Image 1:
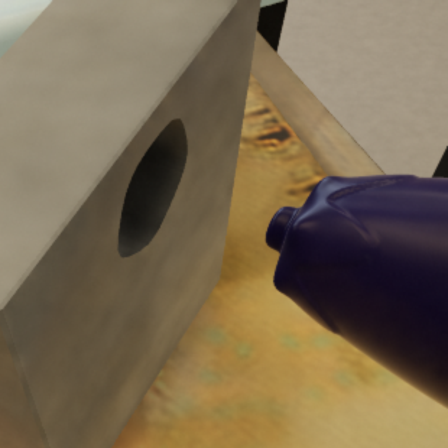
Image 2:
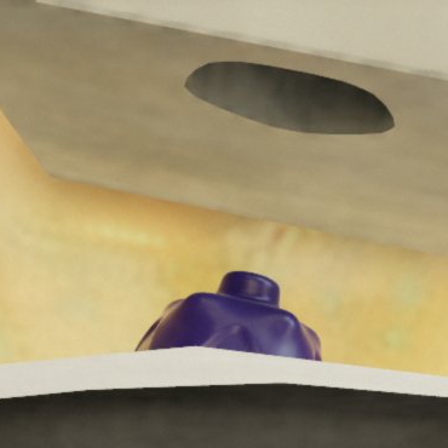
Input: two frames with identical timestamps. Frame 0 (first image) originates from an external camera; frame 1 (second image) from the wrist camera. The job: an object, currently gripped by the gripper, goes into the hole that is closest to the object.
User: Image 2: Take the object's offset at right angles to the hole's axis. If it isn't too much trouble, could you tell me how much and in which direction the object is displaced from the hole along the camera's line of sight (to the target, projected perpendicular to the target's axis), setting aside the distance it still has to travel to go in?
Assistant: 2 mm toward the camera
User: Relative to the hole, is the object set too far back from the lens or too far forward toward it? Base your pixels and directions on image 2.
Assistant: Too far forward toward the lens, 2 mm.
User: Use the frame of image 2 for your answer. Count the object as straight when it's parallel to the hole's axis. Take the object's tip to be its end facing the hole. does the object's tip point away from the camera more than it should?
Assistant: yes
